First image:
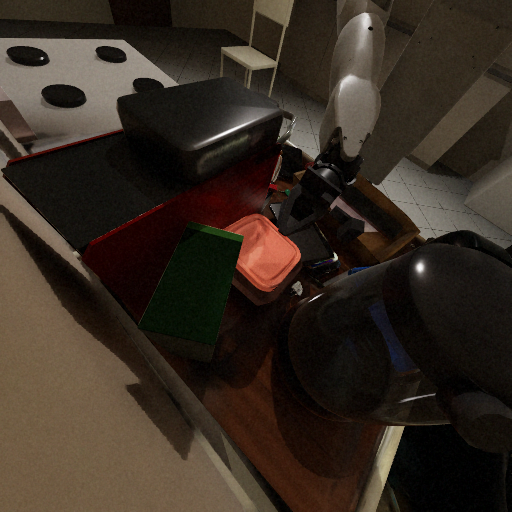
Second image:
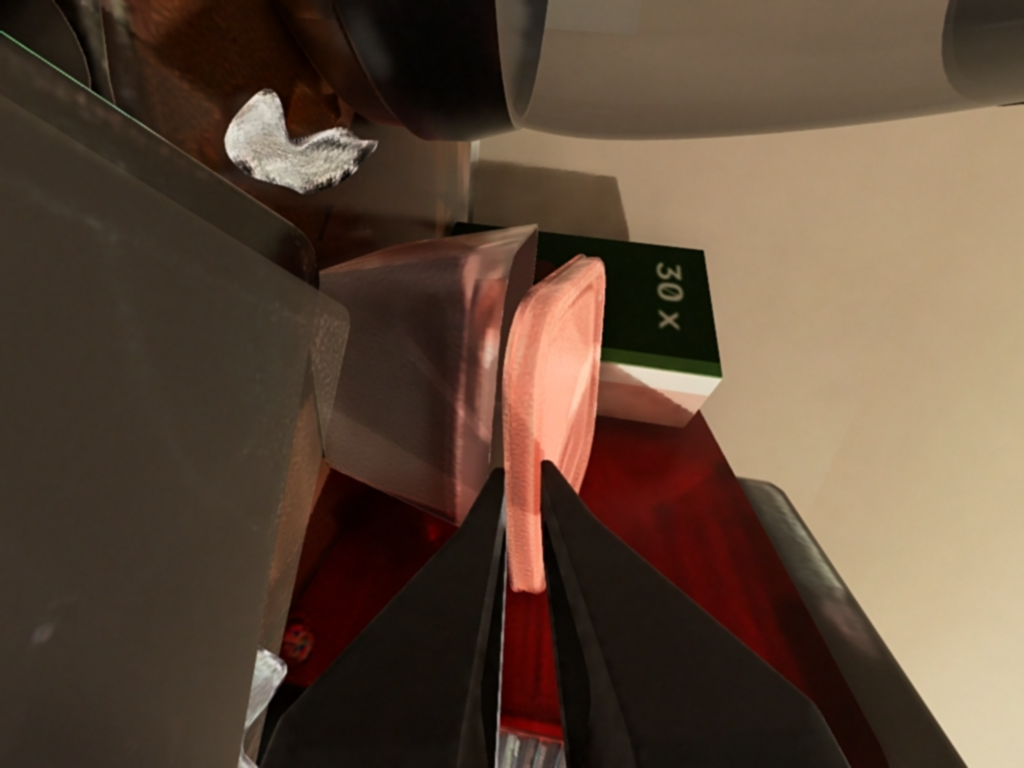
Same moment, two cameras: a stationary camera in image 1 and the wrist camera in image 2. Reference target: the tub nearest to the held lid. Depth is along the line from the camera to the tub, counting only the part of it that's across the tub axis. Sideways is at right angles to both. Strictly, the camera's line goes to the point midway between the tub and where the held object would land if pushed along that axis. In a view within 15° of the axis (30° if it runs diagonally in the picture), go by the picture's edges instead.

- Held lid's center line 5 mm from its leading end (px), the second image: (567, 408)
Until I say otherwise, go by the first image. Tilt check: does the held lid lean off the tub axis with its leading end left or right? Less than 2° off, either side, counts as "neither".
Left
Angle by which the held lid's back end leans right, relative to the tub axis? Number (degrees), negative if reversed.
10
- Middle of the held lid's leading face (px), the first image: (260, 249)
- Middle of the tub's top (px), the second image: (514, 367)
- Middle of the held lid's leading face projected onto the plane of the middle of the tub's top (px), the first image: (257, 255)
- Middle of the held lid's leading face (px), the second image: (555, 407)
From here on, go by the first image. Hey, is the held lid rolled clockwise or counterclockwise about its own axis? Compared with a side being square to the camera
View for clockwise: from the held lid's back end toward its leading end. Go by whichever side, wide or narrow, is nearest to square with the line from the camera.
Clockwise
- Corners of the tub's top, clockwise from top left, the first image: (215, 261), (259, 225), (307, 262), (269, 309)
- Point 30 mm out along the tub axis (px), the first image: (269, 251)
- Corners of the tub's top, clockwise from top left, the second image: (540, 218), (517, 410), (479, 566), (506, 256)
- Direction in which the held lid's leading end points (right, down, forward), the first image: [-0.42, 0.55, 0.72]
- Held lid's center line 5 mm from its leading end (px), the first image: (262, 247)
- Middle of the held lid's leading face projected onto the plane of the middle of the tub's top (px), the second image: (510, 400)
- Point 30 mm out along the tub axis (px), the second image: (593, 378)
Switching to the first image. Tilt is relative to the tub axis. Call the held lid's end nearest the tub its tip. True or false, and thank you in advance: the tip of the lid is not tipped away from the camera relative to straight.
True
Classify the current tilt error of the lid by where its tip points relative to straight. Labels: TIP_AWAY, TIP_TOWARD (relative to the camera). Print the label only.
TIP_TOWARD
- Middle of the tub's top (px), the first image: (263, 262)
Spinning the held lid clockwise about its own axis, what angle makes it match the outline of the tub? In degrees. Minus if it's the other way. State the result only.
0
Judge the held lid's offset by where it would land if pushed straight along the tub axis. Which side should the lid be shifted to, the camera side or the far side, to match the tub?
The camera side, 6.1 mm.
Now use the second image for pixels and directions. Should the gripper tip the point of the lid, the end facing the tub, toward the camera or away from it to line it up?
Toward the camera
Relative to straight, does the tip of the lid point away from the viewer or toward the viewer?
away
